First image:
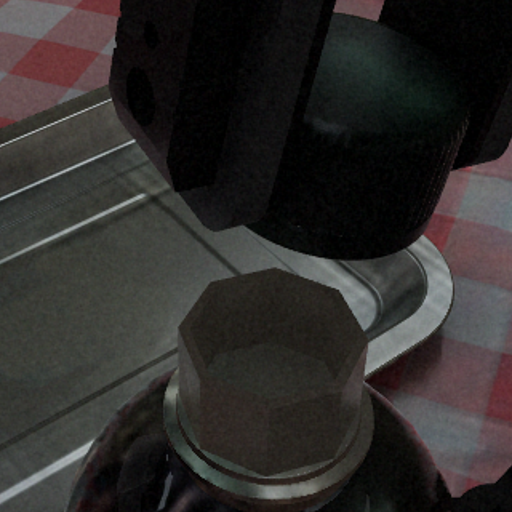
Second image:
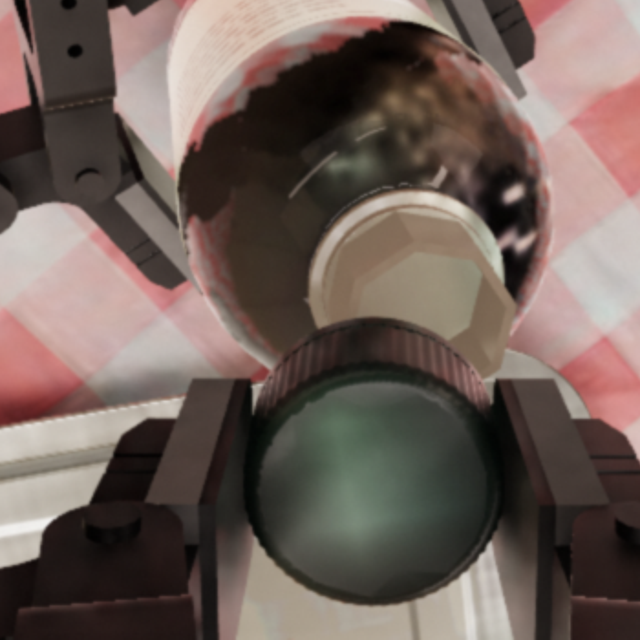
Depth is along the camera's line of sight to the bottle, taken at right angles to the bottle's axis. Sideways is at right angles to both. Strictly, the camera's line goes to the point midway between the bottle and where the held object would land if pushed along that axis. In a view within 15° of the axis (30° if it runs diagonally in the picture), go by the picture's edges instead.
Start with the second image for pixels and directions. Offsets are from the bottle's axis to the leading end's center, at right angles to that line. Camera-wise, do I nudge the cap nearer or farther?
nearer
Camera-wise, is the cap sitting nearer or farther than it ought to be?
farther
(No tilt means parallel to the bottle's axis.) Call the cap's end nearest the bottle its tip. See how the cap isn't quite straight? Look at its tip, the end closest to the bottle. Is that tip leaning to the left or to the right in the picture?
Right
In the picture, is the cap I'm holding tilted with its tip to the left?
No
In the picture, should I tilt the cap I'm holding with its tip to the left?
Yes
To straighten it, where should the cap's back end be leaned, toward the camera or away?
It should be leaned away from the camera.
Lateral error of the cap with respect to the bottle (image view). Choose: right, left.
Left
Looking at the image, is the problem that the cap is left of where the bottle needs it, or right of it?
It's left of it.
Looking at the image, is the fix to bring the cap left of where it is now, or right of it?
The fix is to bring it right.
